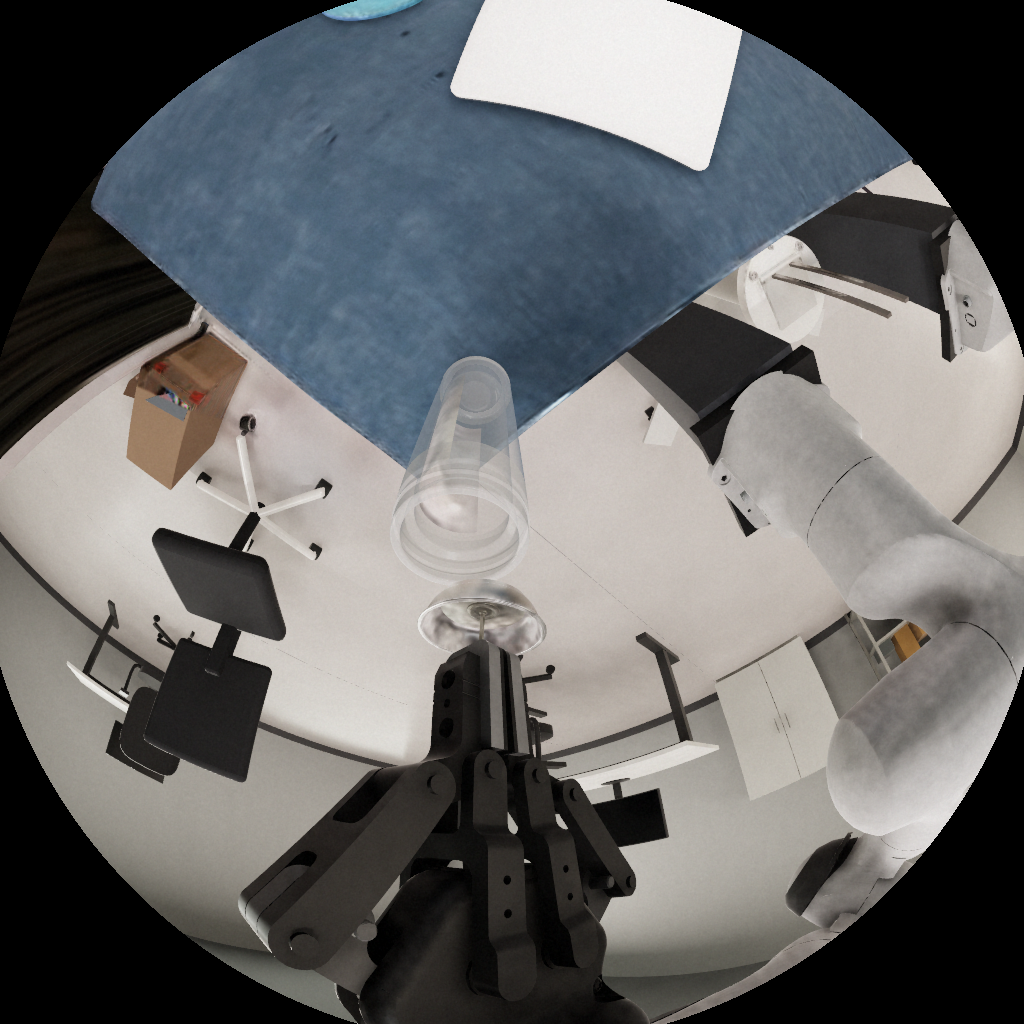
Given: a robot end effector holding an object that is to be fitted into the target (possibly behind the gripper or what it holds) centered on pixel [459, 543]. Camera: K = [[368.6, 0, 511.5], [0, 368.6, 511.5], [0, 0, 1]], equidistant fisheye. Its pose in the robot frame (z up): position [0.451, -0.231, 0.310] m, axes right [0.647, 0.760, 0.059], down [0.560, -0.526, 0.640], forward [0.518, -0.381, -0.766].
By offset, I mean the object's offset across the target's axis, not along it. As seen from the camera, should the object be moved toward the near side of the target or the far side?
near
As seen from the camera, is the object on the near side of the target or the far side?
far
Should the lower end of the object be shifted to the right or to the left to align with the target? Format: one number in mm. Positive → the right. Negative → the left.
-10.7
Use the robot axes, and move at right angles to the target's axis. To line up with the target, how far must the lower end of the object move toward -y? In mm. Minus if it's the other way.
6.1
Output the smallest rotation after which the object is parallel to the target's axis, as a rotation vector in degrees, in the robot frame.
[-5, 0, 0]
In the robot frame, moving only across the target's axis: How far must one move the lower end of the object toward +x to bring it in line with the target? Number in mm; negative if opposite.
-9.0
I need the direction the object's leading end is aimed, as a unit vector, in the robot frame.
[0.00, 0.09, -1.00]
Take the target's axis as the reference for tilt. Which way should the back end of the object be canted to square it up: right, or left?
It should be canted right.
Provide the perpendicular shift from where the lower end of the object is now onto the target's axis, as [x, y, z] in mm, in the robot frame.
[-9.0, -6.1, 0.0]
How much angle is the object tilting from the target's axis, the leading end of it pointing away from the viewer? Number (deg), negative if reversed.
-3.9
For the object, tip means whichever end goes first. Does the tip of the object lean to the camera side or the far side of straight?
It leans to the camera side, by 3.9°.
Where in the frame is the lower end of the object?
(483,600)
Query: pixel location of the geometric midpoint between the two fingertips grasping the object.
(481,673)
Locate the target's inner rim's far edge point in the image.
(459,582)
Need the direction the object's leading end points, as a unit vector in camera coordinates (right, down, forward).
[0.01, -0.69, 0.73]
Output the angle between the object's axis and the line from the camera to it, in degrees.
57.3°
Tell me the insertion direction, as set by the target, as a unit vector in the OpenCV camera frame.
[-0.06, -0.64, 0.77]
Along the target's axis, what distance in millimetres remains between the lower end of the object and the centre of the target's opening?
28.9 mm
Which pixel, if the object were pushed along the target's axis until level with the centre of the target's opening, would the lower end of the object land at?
(483,547)
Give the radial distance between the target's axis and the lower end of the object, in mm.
10.9 mm
